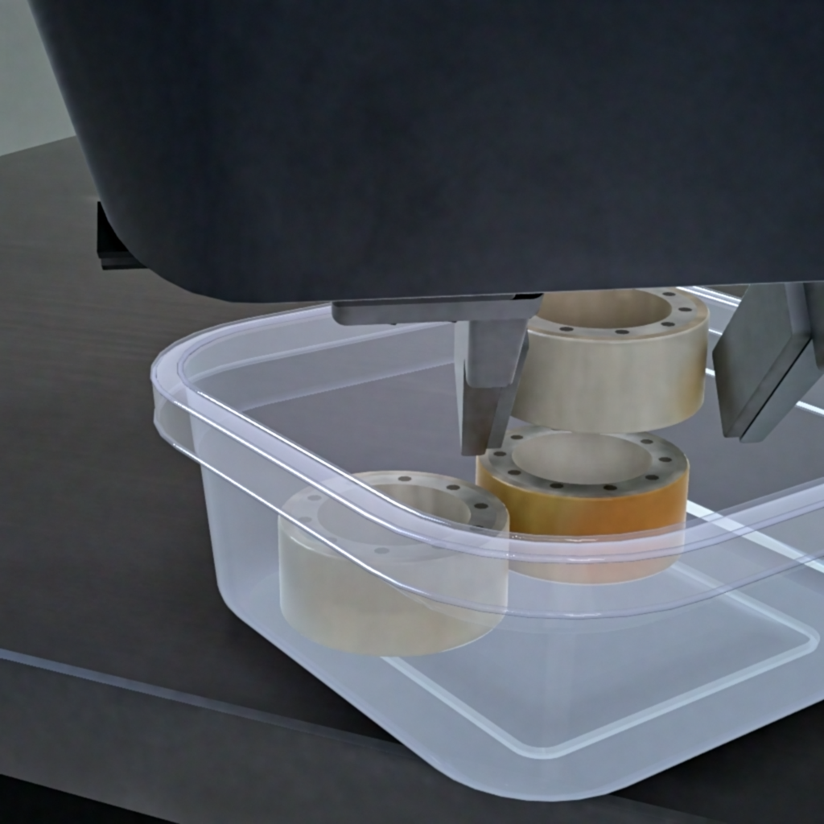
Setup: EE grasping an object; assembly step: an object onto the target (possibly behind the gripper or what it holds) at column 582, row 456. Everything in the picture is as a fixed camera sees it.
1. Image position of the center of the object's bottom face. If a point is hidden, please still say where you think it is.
[594, 394]

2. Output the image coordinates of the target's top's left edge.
[475, 451]

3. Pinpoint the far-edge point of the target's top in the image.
[584, 420]

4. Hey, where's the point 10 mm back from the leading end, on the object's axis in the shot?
[596, 345]

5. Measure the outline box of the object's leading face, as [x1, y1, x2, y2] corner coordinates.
[487, 359, 703, 435]

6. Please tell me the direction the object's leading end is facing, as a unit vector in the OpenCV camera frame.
[0.00, 0.93, 0.36]

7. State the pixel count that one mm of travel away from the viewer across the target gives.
1.9

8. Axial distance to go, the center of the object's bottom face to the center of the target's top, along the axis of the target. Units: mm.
12.8 mm

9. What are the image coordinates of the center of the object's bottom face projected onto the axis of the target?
[584, 394]

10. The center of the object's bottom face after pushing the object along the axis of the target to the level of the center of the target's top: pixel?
[591, 457]

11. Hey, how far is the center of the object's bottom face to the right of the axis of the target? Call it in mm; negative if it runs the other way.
+1.8

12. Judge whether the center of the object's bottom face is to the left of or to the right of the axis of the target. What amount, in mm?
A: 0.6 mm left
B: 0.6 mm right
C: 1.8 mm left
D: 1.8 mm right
D

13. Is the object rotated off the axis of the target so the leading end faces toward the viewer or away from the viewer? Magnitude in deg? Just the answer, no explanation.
1.4° away

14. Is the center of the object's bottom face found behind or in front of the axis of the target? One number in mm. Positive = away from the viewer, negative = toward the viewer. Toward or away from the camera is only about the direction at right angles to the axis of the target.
-0.1

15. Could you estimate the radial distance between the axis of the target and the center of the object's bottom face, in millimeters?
1.8
